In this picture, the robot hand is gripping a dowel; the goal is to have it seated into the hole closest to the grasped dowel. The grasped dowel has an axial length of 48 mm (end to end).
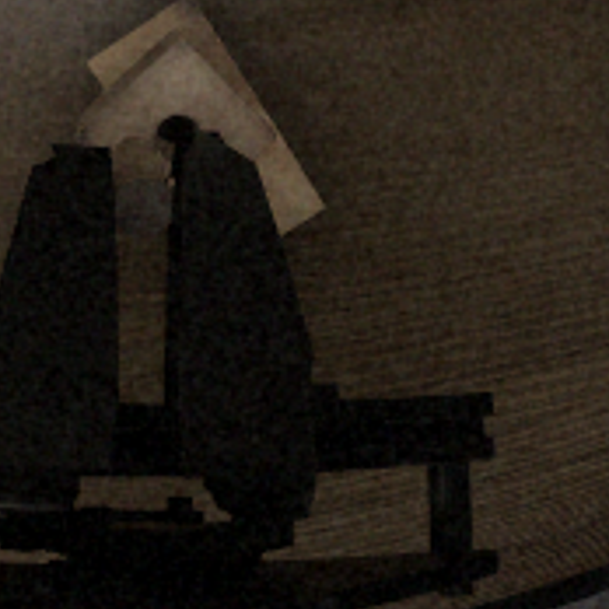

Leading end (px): [135, 158]
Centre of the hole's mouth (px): [178, 138]
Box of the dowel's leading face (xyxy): [112, 135, 158, 181]
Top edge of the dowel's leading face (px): [134, 135]
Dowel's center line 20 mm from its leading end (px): [137, 175]
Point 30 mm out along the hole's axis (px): [189, 174]
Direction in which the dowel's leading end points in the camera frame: [-0.06, -0.17, 0.98]
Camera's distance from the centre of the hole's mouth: 16.6 cm
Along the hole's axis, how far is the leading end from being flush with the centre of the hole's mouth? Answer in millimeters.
Can't tell exactly from nearly end-on: probably 0 to 10 mm. A side view would settle it.
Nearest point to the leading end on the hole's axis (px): [178, 139]
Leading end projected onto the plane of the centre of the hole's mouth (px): [135, 157]
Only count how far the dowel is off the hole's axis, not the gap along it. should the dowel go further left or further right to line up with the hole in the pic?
further right
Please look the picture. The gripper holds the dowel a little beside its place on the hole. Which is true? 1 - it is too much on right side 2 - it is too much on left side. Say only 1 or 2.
2
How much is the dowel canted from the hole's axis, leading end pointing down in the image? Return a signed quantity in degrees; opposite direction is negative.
4
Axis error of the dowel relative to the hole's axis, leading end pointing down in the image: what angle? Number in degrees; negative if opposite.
4
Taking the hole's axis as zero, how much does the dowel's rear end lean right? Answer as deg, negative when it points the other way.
1
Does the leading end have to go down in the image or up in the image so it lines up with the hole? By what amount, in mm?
3.9 mm up
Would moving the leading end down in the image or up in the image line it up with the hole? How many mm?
3.9 mm up
